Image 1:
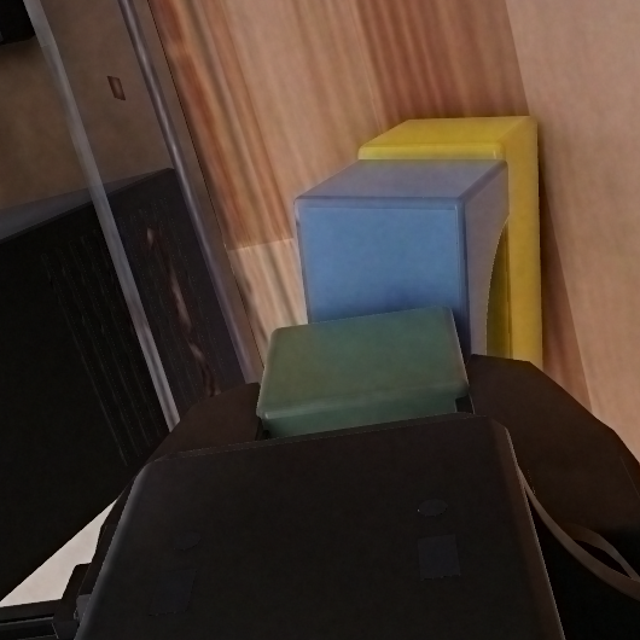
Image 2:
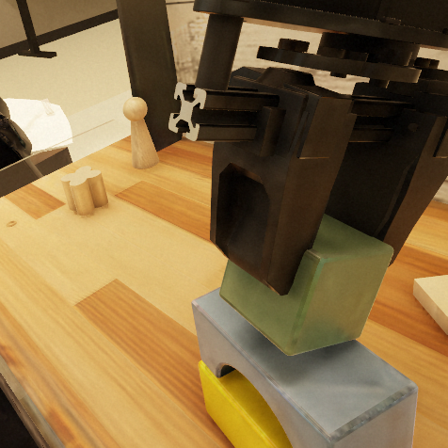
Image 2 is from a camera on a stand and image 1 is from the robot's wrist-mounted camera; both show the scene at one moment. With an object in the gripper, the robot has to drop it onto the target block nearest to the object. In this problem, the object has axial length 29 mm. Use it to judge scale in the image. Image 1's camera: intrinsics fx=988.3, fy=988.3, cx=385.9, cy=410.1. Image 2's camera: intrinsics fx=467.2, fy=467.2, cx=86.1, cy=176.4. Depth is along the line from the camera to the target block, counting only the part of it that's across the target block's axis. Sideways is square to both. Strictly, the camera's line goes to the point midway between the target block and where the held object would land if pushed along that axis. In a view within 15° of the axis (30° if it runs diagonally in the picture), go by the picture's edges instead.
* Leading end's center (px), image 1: [372, 392]
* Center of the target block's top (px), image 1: [388, 372]
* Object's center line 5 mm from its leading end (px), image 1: [372, 406]
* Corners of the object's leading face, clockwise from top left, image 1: [269, 326], [450, 301], [467, 454], [301, 476]
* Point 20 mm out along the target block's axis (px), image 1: [342, 425]
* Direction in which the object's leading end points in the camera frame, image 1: [-0.03, -0.46, 0.89]
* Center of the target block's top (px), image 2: [286, 335]
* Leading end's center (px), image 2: [285, 317]
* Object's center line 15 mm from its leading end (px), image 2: [300, 272]
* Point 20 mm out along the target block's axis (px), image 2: [282, 283]
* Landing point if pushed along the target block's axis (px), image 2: [286, 335]
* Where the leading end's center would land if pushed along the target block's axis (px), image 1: [388, 374]

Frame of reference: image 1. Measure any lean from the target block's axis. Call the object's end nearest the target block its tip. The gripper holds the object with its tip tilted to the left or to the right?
The tip is tilted to the left.

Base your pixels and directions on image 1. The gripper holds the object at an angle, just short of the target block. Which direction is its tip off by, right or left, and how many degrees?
Left, 18 degrees

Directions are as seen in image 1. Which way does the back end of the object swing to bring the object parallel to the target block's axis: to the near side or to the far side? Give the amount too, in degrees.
13 deg to the far side

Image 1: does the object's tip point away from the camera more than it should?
yes

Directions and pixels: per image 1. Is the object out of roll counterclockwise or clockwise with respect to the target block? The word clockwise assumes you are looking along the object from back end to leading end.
Counterclockwise

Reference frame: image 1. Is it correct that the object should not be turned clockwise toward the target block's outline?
No

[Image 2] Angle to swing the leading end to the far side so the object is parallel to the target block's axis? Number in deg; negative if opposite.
13

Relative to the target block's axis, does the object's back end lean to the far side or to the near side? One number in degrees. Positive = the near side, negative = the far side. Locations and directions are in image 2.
-13
